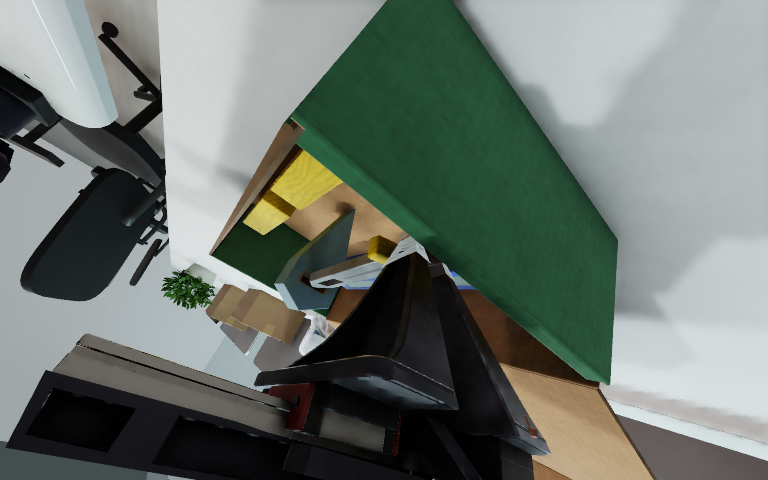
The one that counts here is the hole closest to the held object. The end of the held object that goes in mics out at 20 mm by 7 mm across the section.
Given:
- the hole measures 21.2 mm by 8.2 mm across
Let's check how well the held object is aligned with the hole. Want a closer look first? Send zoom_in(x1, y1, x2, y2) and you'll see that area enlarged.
zoom_in(280, 210, 390, 320)
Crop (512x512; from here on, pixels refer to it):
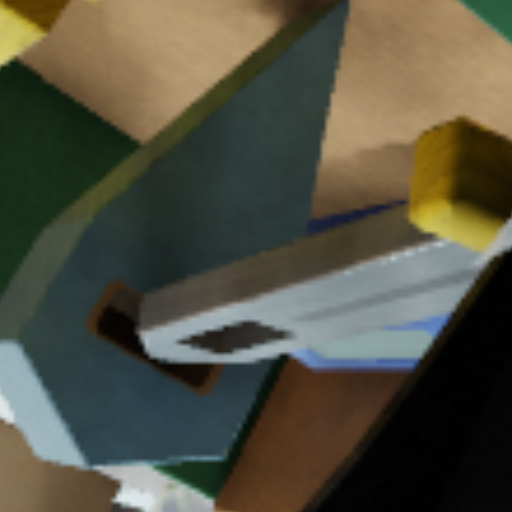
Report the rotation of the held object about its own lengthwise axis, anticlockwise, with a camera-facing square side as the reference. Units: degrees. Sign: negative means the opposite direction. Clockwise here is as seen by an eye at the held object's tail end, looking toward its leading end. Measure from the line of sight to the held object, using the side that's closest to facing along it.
-29
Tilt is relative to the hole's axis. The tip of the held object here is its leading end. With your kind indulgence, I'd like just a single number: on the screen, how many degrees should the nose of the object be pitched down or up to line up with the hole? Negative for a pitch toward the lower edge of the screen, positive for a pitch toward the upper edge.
+7°
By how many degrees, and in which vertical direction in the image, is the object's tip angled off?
7° down
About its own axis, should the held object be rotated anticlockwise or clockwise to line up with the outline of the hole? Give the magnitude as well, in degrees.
clockwise, 15°
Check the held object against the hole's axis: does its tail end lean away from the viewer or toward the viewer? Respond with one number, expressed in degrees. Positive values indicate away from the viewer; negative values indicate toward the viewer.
+9
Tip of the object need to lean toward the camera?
No
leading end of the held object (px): [161, 338]
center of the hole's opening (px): [160, 338]
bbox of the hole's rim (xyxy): [92, 284, 223, 391]
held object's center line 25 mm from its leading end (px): [244, 314]
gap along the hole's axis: 2 mm
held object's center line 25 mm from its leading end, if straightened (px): [220, 336]
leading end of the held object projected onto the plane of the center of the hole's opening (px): [157, 338]
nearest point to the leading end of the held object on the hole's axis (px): [163, 338]
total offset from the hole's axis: 0 mm
